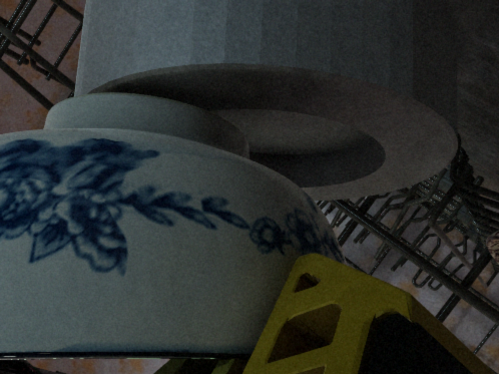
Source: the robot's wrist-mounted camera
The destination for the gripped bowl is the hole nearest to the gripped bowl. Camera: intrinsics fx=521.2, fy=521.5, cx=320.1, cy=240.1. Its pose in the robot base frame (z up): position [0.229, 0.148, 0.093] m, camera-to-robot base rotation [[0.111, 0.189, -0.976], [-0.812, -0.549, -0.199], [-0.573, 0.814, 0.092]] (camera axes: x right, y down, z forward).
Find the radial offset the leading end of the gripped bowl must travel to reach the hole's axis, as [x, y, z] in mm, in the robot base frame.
[-18.2, -30.0, -10.0]

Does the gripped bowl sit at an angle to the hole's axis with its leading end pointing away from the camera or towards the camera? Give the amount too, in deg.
1 deg away

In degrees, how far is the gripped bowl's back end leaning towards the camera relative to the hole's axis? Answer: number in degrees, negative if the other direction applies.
1

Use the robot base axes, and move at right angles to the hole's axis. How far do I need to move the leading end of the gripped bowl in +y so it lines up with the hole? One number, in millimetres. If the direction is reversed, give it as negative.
-30.0

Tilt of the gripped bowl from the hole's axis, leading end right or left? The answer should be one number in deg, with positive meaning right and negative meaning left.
0

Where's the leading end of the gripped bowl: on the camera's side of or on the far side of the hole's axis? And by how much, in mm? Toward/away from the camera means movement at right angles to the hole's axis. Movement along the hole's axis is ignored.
16.7 mm to the camera's side

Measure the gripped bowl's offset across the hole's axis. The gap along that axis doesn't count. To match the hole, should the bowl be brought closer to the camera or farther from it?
Farther
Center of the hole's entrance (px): (270, 156)
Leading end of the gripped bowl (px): (153, 135)
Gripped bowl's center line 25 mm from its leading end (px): (144, 229)
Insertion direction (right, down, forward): [0.03, -0.98, 0.17]
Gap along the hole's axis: 3.1 mm
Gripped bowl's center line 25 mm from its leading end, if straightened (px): (144, 230)
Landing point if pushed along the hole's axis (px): (154, 124)
